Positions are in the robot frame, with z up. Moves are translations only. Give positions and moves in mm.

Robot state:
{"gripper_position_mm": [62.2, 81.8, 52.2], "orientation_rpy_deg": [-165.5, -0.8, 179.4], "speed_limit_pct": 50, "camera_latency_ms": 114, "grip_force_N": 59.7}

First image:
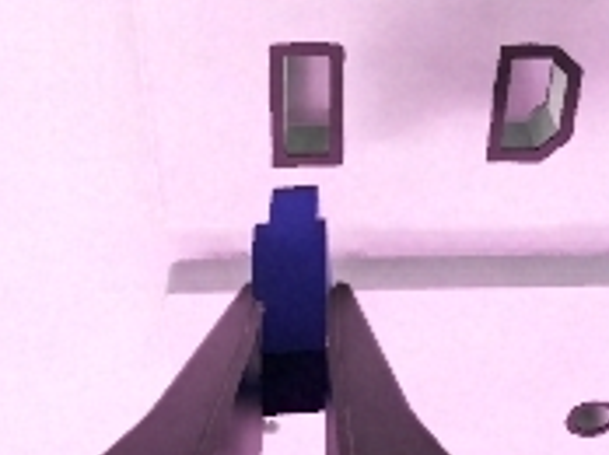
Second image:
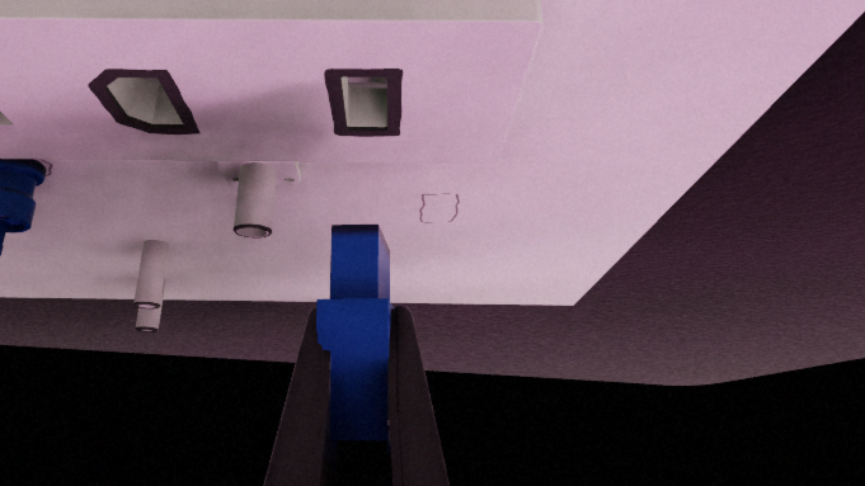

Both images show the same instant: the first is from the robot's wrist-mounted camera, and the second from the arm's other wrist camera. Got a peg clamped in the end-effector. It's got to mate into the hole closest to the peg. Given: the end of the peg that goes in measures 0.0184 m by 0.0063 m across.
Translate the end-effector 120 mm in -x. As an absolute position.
[-57.8, 81.8, 52.2]
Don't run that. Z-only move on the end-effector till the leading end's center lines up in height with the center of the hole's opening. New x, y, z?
[62.2, 81.8, 27.4]
